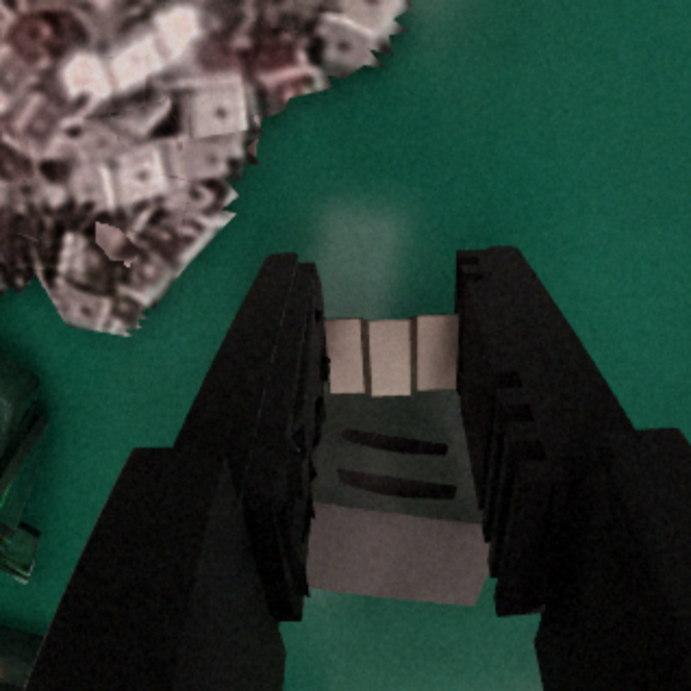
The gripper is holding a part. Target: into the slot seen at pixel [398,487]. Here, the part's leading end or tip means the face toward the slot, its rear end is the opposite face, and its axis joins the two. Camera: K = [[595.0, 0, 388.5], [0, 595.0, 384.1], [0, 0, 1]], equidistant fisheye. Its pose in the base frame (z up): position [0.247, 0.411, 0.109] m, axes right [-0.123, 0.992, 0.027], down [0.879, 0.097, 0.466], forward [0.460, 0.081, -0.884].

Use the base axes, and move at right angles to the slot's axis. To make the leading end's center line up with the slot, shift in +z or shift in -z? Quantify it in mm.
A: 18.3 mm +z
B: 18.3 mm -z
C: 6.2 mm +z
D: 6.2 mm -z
D

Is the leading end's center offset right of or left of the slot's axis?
Left

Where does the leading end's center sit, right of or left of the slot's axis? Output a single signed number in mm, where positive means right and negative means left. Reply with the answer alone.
-3.5

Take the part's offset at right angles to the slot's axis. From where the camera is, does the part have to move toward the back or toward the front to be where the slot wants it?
back

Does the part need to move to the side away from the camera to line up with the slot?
Yes

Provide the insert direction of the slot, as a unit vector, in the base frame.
[1.00, -0.08, 0.00]

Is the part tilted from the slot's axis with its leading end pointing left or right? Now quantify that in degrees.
Right, 12°

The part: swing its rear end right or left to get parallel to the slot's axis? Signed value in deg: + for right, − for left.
12

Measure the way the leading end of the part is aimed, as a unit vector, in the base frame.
[0.98, 0.15, -0.10]

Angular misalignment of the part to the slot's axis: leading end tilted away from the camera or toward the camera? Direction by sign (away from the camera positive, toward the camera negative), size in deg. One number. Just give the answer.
8

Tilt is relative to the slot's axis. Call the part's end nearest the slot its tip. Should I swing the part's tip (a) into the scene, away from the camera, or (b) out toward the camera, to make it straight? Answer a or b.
b
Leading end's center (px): (397, 388)
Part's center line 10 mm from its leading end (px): (395, 316)
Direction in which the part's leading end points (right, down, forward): [0.03, 0.83, 0.55]
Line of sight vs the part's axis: 56°

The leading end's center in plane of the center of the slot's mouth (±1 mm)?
No
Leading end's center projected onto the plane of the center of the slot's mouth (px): (367, 509)
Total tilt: 15°
